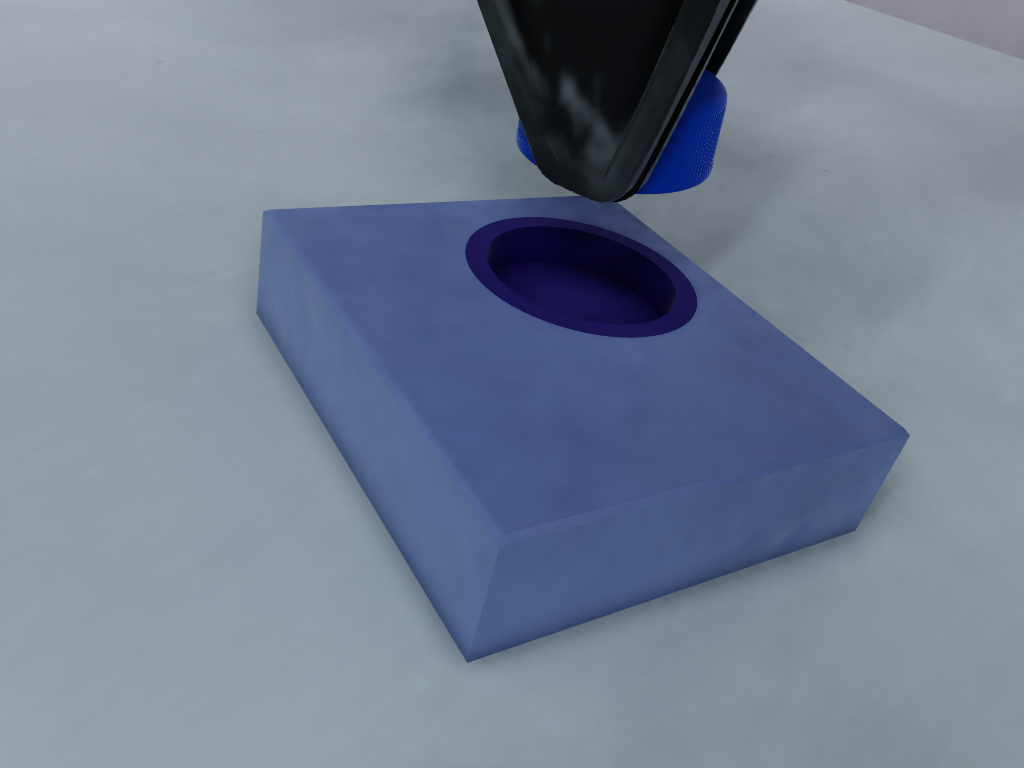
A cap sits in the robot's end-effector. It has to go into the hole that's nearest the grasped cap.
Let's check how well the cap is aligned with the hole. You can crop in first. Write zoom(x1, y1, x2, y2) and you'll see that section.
zoom(360, 20, 730, 390)
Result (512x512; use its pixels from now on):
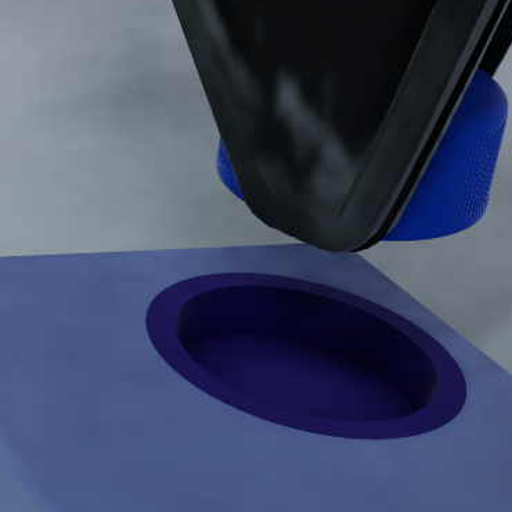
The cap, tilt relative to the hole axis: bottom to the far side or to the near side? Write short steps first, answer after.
Bottom at (351, 181)
10 mm back along its center line: (367, 93)
If it were straight, that would be at (375, 94)
The difference has a component of 1.3 px to the near side
At about 2.53 px/mm, that's 1.3 / 2.53 = 0.5 mm
Its back end leans asin(0.5 / 10) = 3° that way, so its bottom points to the far side
Final answer: Far side
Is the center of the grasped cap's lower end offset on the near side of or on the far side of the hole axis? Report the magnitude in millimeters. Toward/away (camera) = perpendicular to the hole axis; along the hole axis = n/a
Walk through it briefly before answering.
Bottom at (351, 181), hole at (307, 348)
Gap along the axis ≈ 22.6 mm
Pushed straight in, it lands at (301, 356)
Its miss has a component of 9.8 px to the near side
Scale that way ≈ 3.62 px/mm
Offset = 9.8 / 3.62 = 2.7 mm
Final answer: Near side, 2.7 mm
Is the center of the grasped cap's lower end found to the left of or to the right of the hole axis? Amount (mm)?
Left, 0.5 mm
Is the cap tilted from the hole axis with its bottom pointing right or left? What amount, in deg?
Right, 5°
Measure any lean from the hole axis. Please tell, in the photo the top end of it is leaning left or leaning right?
left
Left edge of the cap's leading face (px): (217, 156)
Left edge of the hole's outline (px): (178, 312)
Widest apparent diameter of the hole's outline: 269 px
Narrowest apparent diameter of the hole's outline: 119 px
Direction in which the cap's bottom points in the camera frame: [-0.11, 0.80, 0.59]
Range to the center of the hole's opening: 16.1 cm
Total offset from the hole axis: 2.7 mm
